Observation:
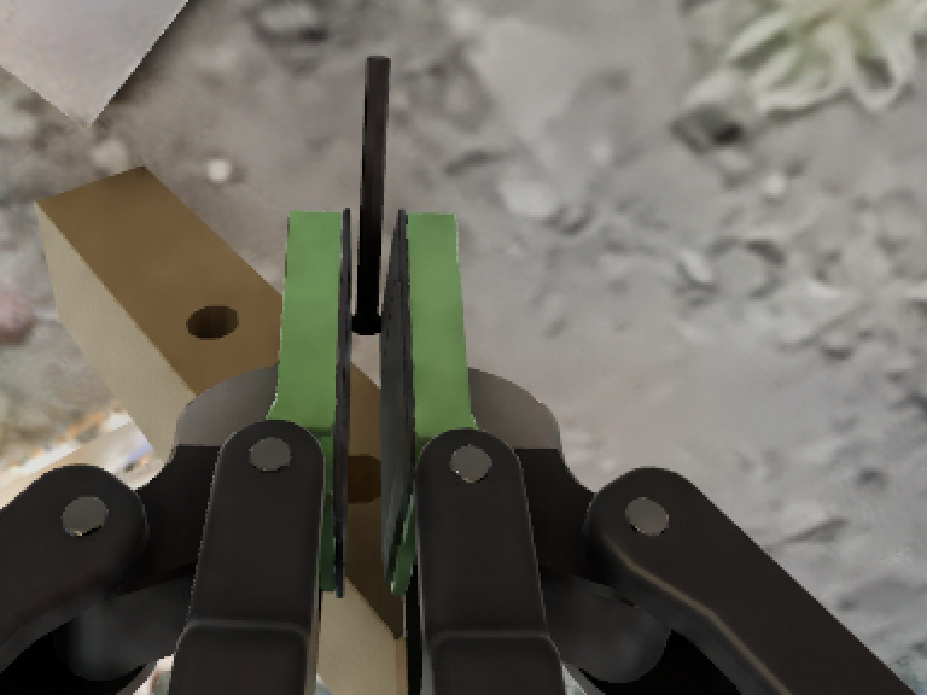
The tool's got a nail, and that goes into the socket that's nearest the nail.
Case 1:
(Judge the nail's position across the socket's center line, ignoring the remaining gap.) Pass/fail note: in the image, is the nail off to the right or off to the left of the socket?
Off to the right
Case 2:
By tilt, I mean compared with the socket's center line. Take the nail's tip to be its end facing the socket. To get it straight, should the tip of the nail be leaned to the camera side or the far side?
Lean it 9° to the far side.
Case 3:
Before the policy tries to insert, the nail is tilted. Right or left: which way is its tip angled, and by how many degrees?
Left, 4 degrees
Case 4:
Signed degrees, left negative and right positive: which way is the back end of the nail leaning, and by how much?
+4°
